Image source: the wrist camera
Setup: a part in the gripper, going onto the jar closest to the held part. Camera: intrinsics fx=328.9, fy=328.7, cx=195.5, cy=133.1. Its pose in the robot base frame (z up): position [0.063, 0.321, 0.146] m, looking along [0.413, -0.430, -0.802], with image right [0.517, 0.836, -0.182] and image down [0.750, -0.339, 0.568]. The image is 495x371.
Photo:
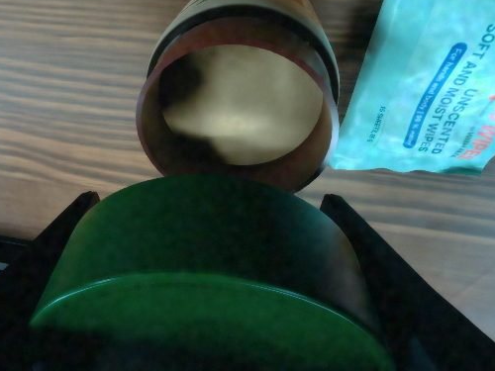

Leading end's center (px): (207, 285)
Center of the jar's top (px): (231, 136)
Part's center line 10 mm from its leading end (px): (205, 329)
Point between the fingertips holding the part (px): (208, 210)
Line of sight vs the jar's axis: 36°
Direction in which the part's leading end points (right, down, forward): [0.09, -0.52, 0.85]
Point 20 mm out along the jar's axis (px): (223, 182)
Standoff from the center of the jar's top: 37.1 mm
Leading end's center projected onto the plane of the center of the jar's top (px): (225, 179)
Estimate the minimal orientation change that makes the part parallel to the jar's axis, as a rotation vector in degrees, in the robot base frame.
[7, 0, 0]
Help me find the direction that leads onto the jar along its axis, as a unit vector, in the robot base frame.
[0.00, 0.00, -1.00]
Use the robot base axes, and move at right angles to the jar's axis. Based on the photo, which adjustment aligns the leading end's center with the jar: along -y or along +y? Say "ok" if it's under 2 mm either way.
+y
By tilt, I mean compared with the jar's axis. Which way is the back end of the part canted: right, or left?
It's canted right.
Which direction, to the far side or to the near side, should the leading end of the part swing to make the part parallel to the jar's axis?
Near side
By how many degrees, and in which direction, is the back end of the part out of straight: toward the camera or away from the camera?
4°, toward the camera
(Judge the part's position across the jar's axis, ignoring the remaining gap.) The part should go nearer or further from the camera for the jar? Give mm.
Nearer, 17.5 mm.
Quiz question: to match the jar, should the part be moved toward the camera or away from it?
Toward it
